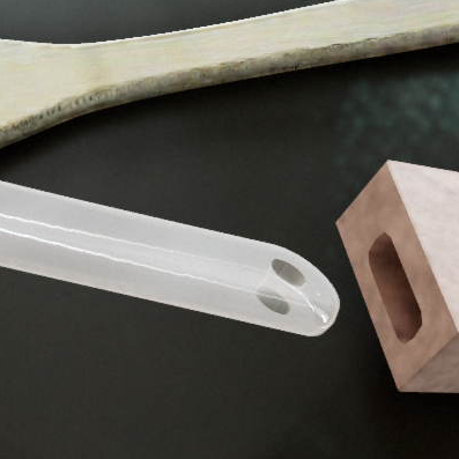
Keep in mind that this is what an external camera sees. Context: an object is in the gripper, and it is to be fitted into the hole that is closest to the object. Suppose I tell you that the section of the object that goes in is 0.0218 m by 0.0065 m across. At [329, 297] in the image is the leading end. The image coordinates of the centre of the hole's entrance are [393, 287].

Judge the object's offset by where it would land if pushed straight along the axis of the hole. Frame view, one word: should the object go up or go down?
up
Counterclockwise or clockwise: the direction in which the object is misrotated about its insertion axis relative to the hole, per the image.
counterclockwise
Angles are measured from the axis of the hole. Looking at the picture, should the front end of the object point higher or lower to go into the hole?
higher
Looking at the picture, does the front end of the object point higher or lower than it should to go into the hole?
lower
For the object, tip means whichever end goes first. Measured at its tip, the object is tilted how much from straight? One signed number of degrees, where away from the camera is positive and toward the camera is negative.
+4.9°
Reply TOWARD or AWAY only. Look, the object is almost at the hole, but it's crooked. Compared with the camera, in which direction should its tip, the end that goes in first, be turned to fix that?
TOWARD
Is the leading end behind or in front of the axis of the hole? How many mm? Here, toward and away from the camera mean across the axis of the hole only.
in front, 2.9 mm
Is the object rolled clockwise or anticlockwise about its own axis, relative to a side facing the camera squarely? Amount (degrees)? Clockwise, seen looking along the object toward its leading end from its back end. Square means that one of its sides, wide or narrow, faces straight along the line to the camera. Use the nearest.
clockwise, 32.5 degrees
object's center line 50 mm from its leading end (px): [99, 248]
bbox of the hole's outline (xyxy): [368, 233, 421, 342]
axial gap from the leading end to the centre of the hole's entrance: 18.0 mm
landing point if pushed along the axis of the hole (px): [402, 302]
